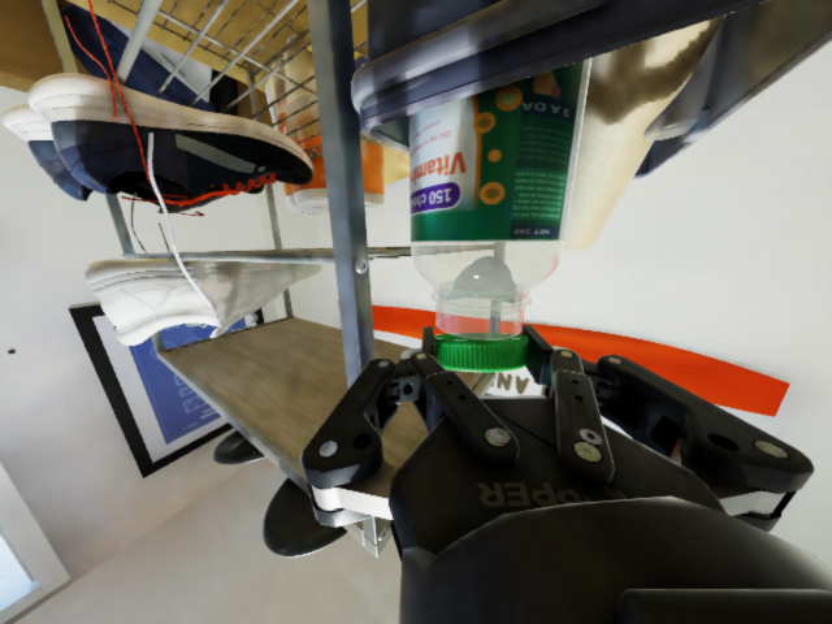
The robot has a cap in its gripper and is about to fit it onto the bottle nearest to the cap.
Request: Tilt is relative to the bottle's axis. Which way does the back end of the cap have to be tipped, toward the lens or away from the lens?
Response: Away from the lens
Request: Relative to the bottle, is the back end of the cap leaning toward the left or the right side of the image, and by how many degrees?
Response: Toward the right side, 5 degrees
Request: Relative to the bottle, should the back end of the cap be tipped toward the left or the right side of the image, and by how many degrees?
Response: Toward the left side, 5 degrees
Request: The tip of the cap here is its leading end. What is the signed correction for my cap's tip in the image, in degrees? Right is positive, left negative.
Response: 5°
